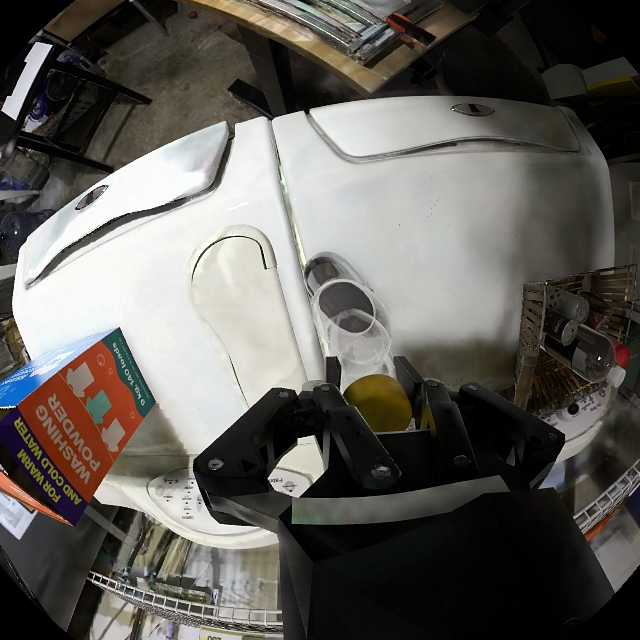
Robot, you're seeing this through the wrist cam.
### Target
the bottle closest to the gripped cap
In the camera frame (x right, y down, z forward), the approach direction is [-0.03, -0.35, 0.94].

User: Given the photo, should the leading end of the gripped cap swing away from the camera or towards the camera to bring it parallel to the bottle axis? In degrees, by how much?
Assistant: 1.9° towards
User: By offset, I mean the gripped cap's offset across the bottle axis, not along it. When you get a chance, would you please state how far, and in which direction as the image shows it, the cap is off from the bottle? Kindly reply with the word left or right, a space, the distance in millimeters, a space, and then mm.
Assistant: left 3 mm
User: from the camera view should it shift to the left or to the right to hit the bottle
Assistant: to the right
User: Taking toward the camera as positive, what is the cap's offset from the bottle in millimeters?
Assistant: -9 mm
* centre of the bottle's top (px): (371, 382)
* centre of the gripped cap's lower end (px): (372, 402)
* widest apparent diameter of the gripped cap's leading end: 66 px
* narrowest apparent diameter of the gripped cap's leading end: 51 px
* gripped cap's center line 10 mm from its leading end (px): (376, 413)
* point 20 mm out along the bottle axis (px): (379, 405)
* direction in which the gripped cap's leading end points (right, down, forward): [-0.02, -0.32, 0.95]
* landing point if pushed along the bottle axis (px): (371, 396)
